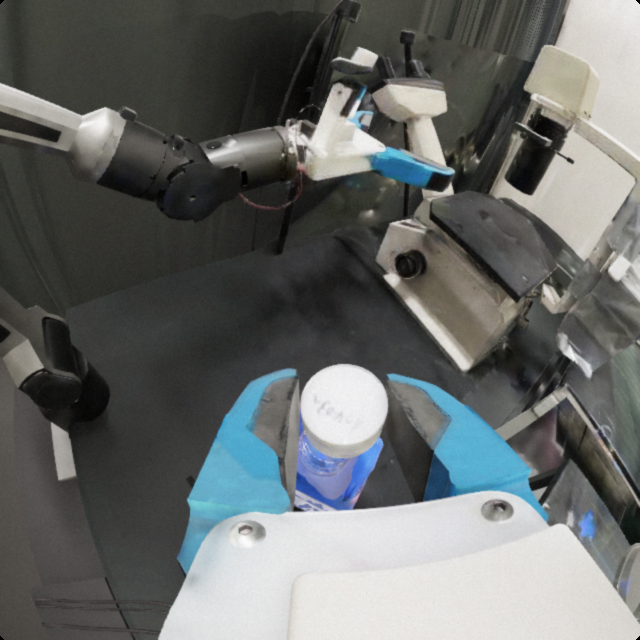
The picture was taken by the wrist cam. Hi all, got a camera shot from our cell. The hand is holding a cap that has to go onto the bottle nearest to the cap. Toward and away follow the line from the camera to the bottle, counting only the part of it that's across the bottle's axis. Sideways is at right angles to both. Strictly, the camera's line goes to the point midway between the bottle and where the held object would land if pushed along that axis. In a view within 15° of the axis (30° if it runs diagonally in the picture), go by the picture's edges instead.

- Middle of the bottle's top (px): (331, 437)
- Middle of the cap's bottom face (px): (343, 418)
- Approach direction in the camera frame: [-0.14, 0.61, 0.78]
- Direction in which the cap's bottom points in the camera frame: [0.05, 0.59, 0.81]
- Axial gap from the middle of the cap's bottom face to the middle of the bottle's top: 33.4 mm
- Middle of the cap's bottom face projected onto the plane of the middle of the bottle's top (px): (331, 437)
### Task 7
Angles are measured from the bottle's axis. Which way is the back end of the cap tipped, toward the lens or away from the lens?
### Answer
Toward the lens
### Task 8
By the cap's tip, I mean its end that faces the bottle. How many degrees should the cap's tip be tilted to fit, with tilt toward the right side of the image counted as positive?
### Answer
-8°
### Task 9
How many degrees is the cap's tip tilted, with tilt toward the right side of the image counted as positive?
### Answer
8°
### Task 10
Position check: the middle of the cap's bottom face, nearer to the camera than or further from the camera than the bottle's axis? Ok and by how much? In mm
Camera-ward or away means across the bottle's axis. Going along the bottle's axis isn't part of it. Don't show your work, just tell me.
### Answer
0.1 mm further
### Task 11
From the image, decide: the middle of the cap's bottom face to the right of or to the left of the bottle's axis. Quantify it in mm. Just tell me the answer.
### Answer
0.0 mm
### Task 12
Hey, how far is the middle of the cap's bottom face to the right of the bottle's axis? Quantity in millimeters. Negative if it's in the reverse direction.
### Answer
0.0
